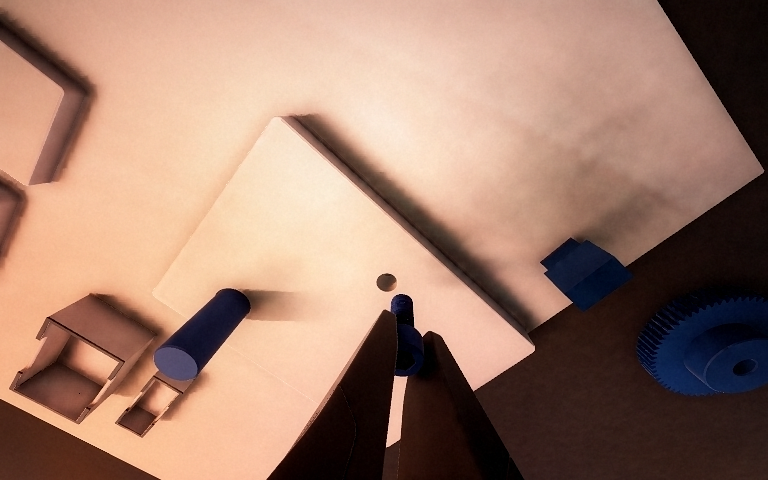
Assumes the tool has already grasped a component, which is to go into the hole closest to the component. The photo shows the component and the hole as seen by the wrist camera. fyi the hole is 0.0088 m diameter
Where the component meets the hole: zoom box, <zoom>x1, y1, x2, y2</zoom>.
<zoom>340, 220, 480, 360</zoom>
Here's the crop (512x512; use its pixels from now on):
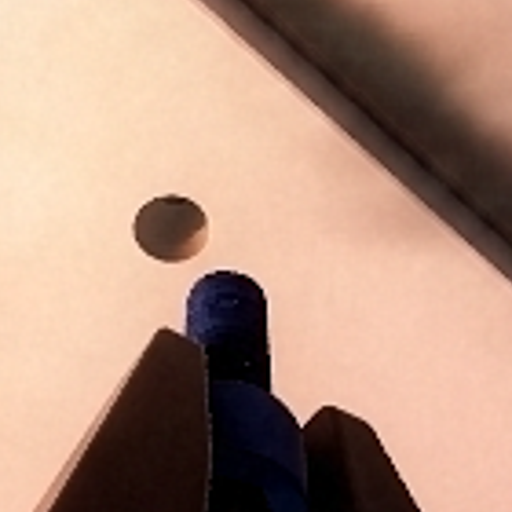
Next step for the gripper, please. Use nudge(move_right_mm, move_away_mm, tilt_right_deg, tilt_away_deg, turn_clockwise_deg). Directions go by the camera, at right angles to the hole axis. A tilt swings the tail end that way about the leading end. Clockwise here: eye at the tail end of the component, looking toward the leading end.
nudge(-6.2, 2.3, 1, 1, 0)
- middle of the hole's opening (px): (171, 229)
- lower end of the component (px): (226, 301)
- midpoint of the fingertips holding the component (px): (221, 407)
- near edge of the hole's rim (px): (172, 196)
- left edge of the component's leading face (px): (186, 299)
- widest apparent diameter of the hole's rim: 76 px
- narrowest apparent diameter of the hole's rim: 65 px
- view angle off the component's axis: 34 degrees
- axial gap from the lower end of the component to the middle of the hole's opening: 17.6 mm
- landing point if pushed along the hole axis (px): (225, 214)
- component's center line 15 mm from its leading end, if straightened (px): (227, 399)
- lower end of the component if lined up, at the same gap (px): (165, 317)
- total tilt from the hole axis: 1 degree
